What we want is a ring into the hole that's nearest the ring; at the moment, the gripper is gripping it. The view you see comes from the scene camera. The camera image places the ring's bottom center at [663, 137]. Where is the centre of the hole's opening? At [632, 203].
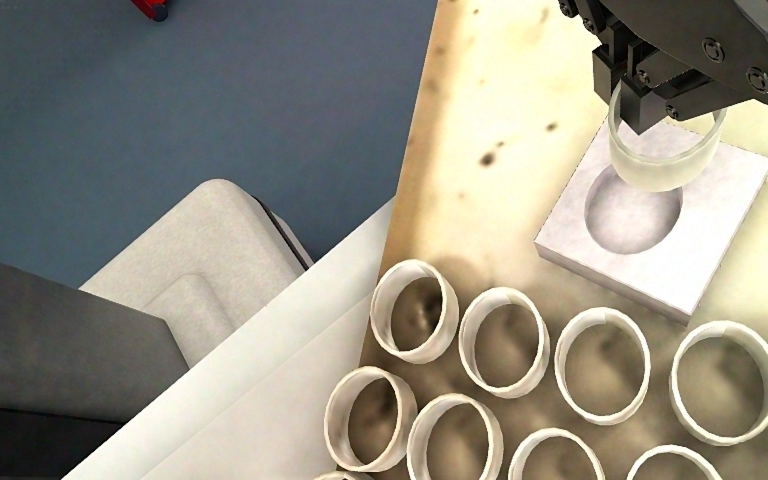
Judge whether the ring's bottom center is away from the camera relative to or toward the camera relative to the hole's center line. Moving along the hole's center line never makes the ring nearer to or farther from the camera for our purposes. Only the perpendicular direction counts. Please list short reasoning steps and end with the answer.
Bottom at [663, 137], hole at [632, 203]
Gap along the axis ≈ 32.0 mm
Pushed straight in, it lands at [659, 183]
Its miss has a component of 20.2 px away from the camera
Scale that way ≈ 2.84 px/mm
Offset = 20.2 / 2.84 = 7.1 mm
So: Away
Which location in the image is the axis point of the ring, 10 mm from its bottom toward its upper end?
[665, 118]
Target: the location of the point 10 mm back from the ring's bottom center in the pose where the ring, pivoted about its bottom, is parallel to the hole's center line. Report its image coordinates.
[665, 119]
